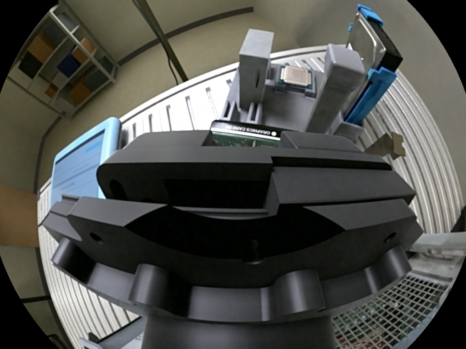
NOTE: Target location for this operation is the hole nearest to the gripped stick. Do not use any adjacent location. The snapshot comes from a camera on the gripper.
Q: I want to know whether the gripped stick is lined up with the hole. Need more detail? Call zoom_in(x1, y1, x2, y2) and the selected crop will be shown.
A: zoom_in(190, 40, 330, 180)
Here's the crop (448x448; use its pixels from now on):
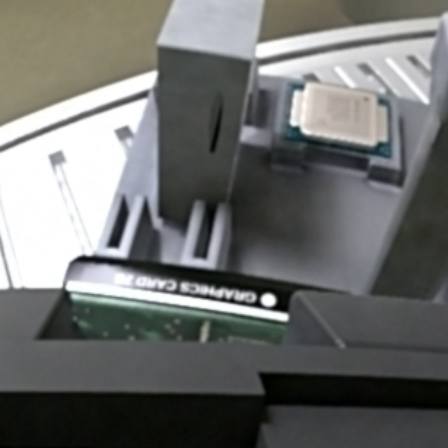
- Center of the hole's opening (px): (214, 124)
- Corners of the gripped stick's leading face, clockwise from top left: (205, 315), (210, 316), (202, 357), (197, 357)
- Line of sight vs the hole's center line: 44.2 deg
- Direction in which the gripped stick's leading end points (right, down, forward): [0.23, -0.95, 0.22]
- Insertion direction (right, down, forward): [0.23, -0.95, 0.22]
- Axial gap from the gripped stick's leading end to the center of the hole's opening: 81.9 mm
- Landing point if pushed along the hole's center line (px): (243, 143)
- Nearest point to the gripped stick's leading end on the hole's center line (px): (167, 320)
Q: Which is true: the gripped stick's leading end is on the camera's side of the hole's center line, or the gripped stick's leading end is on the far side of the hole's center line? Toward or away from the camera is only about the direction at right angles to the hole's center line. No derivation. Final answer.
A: Far side
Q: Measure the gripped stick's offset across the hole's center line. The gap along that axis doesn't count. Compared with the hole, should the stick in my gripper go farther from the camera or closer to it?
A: It should go closer to the camera.
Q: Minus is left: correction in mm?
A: -11.7 mm
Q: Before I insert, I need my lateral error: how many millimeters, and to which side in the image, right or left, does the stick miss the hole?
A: 11.7 mm, right
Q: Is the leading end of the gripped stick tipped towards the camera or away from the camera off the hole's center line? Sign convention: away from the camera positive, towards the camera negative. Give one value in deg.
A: 0.1
